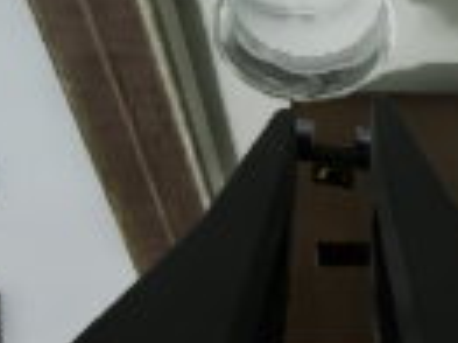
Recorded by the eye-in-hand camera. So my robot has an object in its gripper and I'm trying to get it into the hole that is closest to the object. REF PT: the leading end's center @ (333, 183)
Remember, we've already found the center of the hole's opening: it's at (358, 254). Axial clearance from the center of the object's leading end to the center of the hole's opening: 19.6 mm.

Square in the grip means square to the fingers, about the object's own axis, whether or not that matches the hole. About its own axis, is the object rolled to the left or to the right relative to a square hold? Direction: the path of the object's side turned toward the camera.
Left
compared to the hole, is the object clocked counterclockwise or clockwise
clockwise
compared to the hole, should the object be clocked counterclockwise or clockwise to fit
counterclockwise
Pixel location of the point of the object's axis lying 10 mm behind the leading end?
(333, 138)
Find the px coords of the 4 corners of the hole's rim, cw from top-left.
(317, 242), (399, 242), (402, 267), (316, 266)
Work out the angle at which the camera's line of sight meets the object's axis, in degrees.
41 degrees
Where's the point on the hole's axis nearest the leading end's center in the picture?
(362, 176)
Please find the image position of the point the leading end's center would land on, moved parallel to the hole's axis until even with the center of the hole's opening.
(332, 262)
